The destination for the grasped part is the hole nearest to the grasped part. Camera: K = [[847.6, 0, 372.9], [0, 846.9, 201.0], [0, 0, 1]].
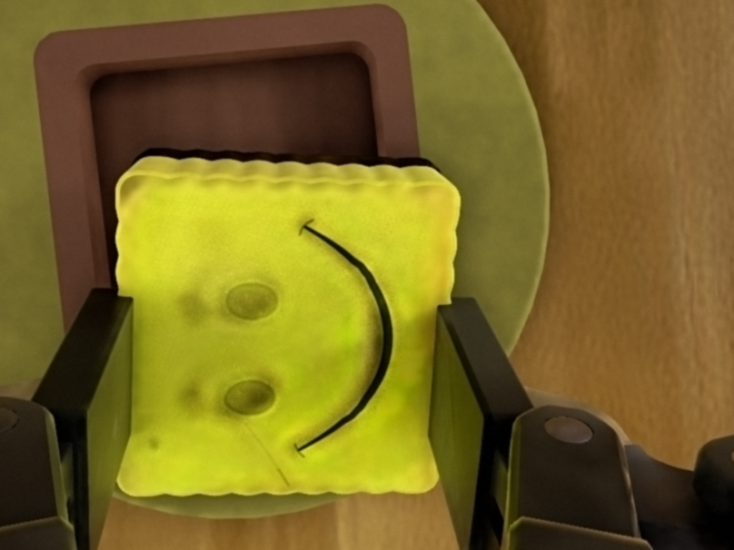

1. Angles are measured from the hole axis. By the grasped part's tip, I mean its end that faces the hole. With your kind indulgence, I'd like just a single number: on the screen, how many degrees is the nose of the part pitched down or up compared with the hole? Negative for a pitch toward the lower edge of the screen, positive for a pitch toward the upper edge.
+11°
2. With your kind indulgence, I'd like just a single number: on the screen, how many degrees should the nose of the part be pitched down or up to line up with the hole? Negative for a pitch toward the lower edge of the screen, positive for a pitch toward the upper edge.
-11°
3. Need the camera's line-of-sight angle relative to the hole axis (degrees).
3 deg
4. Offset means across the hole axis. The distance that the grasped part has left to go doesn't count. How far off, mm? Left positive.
-7.9 mm
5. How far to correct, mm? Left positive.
7.9 mm
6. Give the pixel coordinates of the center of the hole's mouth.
(241, 203)
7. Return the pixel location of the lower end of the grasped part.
(285, 299)
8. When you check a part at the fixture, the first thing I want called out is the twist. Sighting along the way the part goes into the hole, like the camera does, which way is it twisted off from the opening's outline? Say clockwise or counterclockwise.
clockwise
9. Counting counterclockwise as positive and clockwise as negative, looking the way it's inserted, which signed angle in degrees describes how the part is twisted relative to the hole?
-8°
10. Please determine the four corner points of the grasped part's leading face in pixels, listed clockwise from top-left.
(133, 145), (440, 157), (421, 438), (133, 438)
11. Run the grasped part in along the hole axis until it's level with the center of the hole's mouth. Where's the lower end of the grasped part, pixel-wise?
(285, 295)
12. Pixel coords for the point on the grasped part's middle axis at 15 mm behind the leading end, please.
(286, 328)
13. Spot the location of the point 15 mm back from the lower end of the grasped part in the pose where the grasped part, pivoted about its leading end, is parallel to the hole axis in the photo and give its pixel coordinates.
(285, 311)
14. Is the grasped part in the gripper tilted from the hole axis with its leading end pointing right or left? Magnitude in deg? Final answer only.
Left, 1 deg
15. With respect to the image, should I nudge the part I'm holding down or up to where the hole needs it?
up
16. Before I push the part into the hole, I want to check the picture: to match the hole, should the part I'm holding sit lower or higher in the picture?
higher
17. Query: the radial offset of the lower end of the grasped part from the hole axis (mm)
18.5 mm
